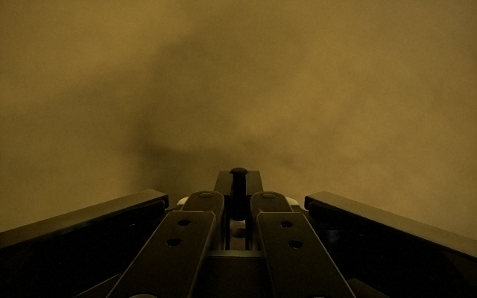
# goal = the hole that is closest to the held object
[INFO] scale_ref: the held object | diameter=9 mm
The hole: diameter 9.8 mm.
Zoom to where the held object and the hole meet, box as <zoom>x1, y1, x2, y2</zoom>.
<zoom>170, 140, 290, 260</zoom>
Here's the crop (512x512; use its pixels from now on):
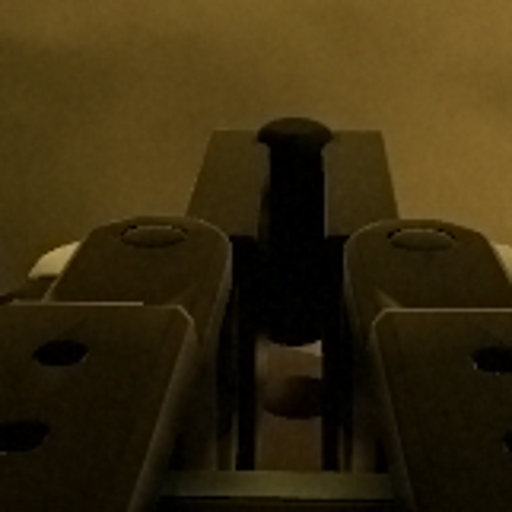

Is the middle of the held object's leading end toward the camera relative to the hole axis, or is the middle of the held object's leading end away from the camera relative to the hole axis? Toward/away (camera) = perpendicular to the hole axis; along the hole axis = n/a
Toward

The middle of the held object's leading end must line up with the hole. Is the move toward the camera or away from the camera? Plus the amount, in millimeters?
Away, 3 mm

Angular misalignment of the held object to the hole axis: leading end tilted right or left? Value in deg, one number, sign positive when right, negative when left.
0

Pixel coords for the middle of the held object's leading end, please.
(293, 333)

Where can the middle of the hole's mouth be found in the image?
(298, 396)

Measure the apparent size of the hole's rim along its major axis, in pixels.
84 px

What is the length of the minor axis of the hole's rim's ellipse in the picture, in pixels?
43 px

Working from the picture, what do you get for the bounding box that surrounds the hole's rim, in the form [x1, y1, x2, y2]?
[256, 375, 340, 419]

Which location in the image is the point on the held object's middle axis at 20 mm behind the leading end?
(294, 166)

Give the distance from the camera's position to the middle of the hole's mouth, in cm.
15.3 cm

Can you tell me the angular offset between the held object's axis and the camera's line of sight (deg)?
62°

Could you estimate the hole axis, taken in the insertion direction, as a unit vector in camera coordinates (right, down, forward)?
[0.00, 0.97, 0.24]

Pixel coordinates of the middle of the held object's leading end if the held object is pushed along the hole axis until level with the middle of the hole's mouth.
(293, 412)
